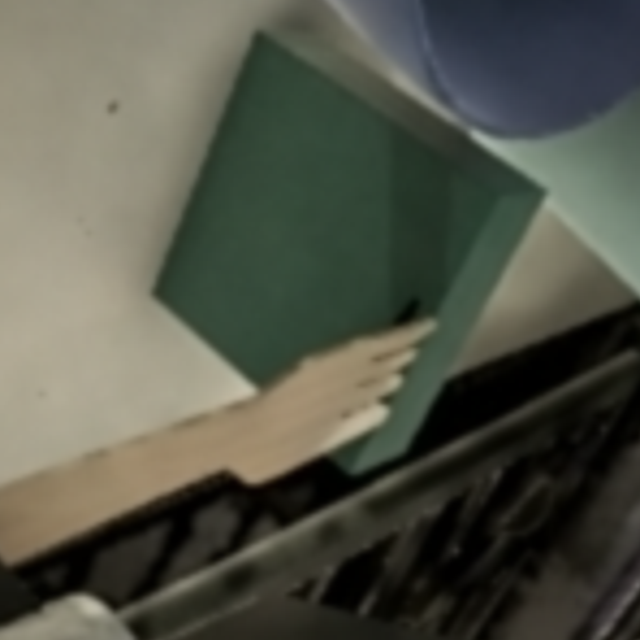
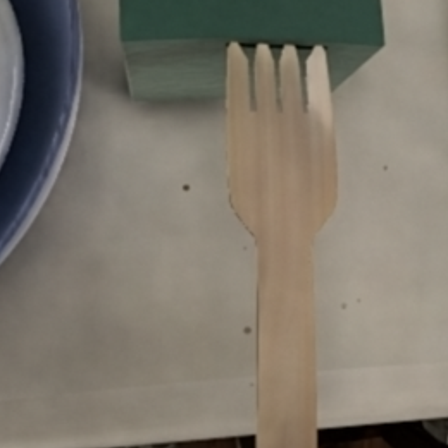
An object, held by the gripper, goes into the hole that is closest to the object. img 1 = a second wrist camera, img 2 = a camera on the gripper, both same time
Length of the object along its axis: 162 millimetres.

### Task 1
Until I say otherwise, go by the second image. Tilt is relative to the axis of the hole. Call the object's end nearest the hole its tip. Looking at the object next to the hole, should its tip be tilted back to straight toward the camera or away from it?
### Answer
Its tip should be tilted back toward the camera.

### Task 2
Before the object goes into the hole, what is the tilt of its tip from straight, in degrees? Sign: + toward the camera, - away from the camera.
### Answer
-3°

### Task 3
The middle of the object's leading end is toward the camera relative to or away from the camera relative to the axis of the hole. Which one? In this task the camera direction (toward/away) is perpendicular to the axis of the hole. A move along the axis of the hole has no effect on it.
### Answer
Toward

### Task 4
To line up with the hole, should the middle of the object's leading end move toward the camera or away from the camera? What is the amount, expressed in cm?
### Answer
Away, 0.67 cm
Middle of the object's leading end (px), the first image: (406, 367)
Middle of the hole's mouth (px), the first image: (385, 352)
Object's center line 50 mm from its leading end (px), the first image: (256, 428)
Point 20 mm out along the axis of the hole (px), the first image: (327, 370)
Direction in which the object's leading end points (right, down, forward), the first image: [0.61, -0.24, 0.75]
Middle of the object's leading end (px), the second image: (276, 44)
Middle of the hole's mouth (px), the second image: (276, 46)
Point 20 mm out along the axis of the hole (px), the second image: (280, 113)
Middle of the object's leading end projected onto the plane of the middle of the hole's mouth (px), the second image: (275, 38)
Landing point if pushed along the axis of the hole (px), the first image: (411, 366)
